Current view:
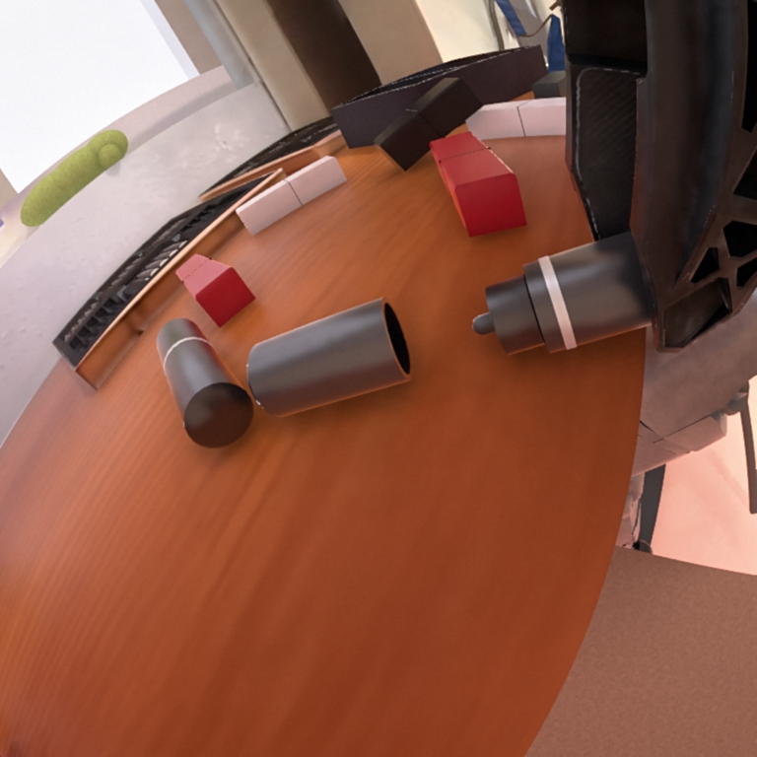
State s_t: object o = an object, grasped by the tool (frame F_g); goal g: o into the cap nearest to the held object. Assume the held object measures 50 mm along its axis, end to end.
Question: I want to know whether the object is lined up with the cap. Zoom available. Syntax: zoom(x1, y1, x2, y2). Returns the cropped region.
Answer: zoom(290, 220, 680, 610)
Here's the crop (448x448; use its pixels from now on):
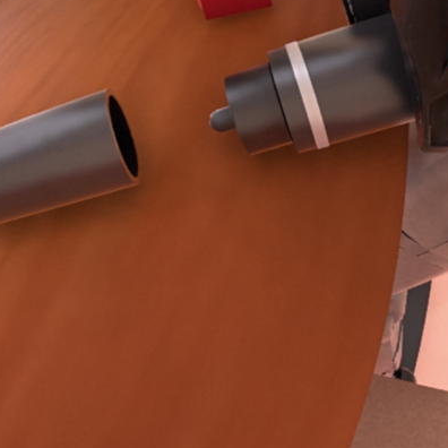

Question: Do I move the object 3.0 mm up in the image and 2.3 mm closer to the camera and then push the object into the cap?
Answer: No. Swing the object's rear end 14° farther from the camera, pivoting on its leading end. Then make that move, and guide it straight in.
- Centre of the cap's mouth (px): (123, 136)
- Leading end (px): (210, 124)
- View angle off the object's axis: 76°
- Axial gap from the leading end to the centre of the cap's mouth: 17.8 mm
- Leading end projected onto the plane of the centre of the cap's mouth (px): (130, 149)
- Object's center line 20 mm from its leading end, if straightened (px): (299, 98)
